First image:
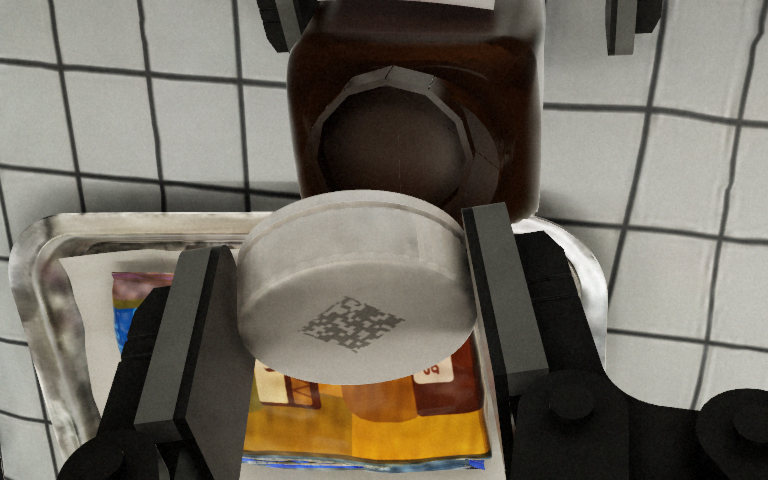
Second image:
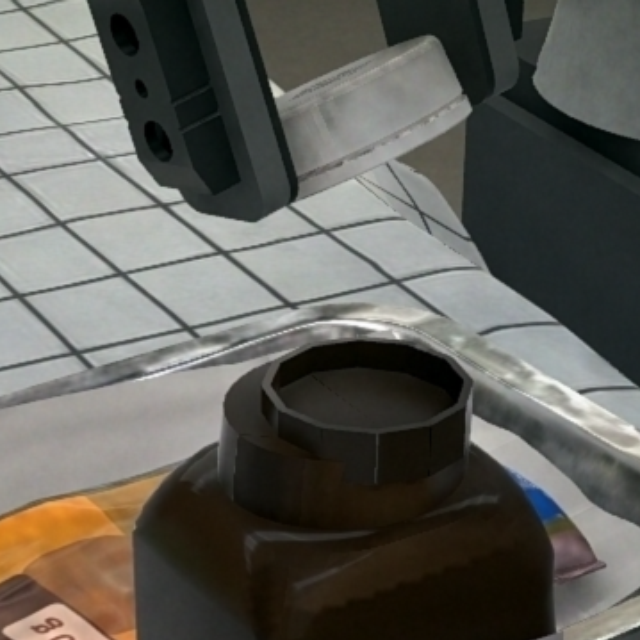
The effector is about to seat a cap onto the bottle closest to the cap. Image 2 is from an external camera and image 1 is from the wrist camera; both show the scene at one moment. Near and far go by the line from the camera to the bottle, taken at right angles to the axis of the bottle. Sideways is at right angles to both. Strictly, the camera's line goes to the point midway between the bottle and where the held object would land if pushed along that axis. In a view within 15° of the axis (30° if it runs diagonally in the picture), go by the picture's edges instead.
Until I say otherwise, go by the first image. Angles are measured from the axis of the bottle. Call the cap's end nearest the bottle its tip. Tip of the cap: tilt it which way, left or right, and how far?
22° to the right
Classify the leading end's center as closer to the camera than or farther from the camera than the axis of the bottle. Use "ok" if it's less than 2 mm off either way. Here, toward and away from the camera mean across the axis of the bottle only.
farther
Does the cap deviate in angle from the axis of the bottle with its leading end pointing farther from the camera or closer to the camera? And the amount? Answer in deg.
20° closer
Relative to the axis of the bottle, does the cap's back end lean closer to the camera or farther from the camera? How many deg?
20° farther
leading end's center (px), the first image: (354, 264)
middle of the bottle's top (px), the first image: (390, 158)
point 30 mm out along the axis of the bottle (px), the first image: (360, 222)
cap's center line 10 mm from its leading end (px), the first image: (358, 315)
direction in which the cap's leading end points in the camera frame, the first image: [-0.08, -0.79, 0.61]
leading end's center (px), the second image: (354, 163)
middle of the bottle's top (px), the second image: (367, 383)
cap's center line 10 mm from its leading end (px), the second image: (327, 102)
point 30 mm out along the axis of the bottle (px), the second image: (372, 206)
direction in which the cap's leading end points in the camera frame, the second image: [0.41, 0.89, 0.18]
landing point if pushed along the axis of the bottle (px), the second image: (349, 369)
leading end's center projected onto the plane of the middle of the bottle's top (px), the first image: (390, 183)
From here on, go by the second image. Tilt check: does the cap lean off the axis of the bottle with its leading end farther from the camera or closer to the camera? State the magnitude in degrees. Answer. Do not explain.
16° closer
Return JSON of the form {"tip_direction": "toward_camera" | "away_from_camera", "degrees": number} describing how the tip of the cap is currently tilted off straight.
{"tip_direction": "toward_camera", "degrees": 16}
